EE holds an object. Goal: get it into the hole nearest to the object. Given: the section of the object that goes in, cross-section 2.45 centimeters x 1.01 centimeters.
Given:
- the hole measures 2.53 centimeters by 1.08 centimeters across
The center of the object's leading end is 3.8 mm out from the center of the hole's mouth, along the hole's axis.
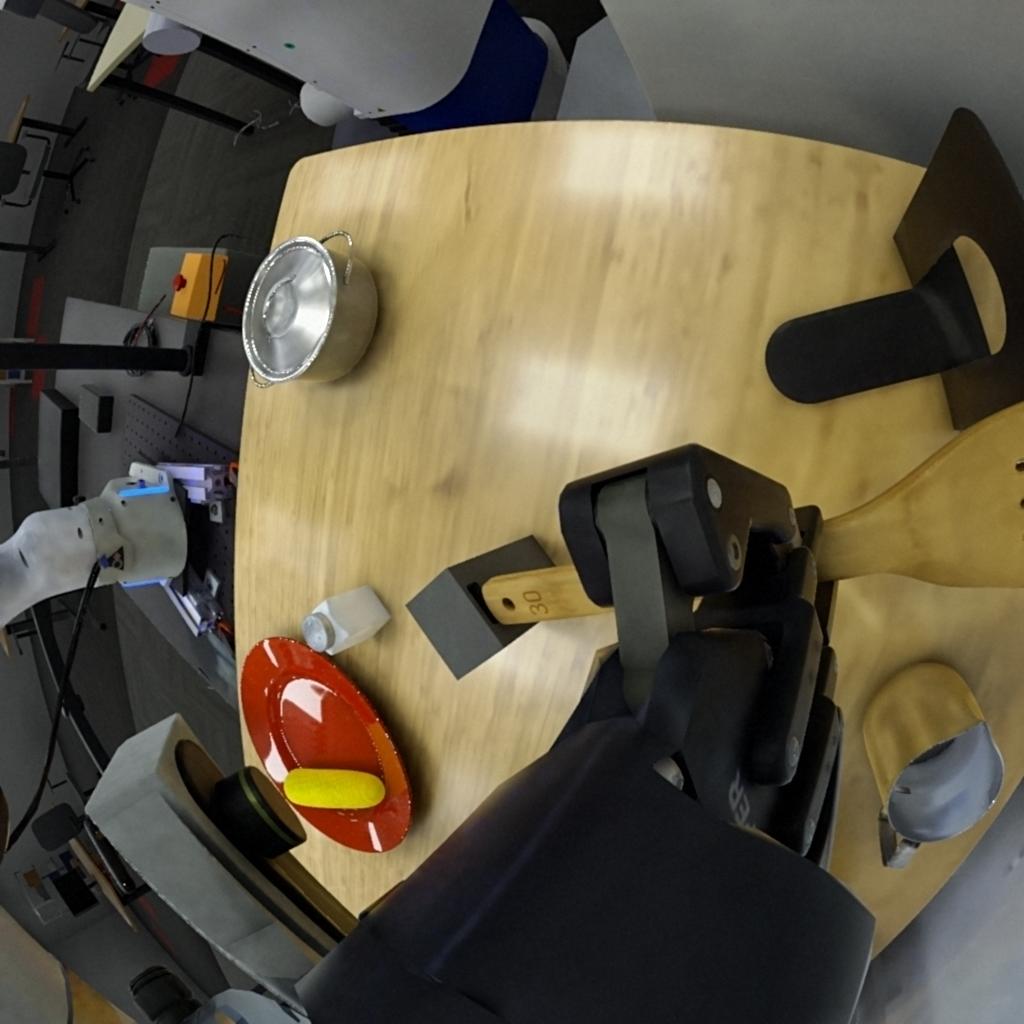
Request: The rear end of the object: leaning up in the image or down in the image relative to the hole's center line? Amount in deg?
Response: 20 degrees down
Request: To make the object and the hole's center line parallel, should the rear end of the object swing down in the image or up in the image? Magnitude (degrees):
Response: 20 degrees up
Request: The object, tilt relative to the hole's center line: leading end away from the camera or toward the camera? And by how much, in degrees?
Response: 19 degrees away
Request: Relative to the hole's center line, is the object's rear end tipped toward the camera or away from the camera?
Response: Toward
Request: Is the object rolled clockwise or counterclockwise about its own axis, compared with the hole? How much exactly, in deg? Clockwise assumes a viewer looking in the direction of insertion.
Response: 11 degrees counterclockwise
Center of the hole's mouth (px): (484, 602)
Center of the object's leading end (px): (491, 601)
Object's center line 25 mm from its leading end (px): (525, 597)
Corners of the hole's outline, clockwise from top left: (465, 585), (475, 580), (503, 619), (493, 625)
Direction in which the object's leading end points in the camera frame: [-0.69, 0.21, 0.69]
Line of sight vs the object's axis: 42 degrees
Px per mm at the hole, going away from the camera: 1.1
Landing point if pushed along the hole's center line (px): (486, 605)
